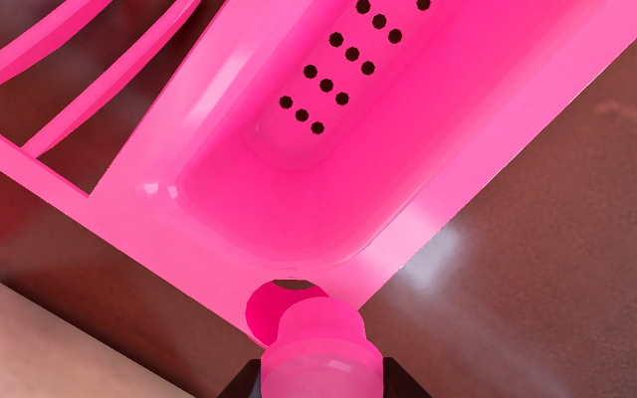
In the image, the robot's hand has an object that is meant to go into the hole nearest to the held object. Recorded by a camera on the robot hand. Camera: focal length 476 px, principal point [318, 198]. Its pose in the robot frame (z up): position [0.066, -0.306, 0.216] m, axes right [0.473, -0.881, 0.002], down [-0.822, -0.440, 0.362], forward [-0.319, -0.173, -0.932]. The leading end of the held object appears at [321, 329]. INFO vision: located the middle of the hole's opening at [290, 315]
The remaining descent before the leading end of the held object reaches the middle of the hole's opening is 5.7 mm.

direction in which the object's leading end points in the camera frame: [0.00, -0.50, 0.87]
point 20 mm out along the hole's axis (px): [285, 367]
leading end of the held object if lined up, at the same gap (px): [289, 328]
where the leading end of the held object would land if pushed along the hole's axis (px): [321, 316]

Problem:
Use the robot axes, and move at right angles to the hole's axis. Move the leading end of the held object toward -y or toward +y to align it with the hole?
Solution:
+y

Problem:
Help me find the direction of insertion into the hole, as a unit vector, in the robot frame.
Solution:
[0.00, 0.00, -1.00]

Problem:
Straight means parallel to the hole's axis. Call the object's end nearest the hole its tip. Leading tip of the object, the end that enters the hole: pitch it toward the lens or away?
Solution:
Away

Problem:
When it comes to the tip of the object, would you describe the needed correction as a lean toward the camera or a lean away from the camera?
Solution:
Away
